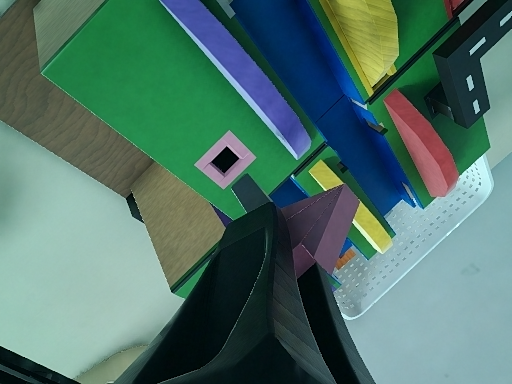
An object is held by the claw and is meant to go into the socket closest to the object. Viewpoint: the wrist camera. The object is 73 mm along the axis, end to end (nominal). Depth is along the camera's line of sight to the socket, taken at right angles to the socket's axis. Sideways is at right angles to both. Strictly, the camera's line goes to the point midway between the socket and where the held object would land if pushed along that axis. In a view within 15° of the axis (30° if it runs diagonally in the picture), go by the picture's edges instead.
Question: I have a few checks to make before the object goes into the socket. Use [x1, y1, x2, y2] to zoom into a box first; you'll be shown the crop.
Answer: [160, 100, 300, 240]
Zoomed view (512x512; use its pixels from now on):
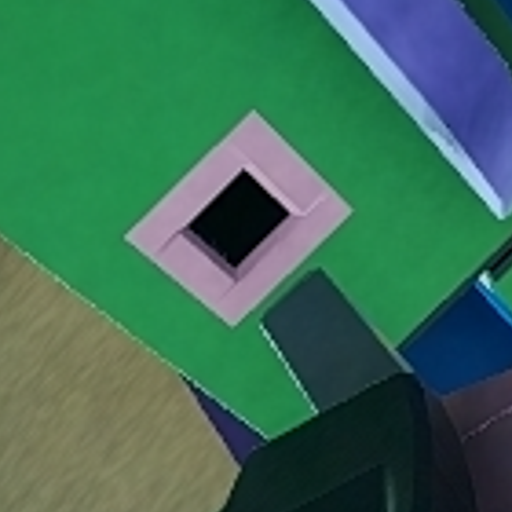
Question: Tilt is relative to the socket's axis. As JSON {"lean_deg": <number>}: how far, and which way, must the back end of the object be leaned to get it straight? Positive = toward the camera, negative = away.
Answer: {"lean_deg": -14}
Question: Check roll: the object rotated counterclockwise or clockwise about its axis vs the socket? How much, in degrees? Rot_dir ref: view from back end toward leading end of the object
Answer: clockwise, 1 deg
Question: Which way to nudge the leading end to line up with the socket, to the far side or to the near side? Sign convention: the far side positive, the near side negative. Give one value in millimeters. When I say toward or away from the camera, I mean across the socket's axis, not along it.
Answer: 3
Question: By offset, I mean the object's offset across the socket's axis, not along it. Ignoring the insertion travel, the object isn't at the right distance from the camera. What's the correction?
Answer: Move it farther from the camera.
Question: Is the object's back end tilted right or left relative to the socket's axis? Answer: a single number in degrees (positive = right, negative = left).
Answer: -1
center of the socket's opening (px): [242, 223]
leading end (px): [306, 309]
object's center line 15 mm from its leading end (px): [342, 357]
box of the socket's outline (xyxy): [182, 165, 301, 278]
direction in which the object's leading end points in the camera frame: [-0.30, -0.38, 0.88]
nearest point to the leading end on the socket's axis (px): [321, 320]
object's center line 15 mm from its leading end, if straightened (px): [360, 376]
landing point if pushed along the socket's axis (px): [228, 212]
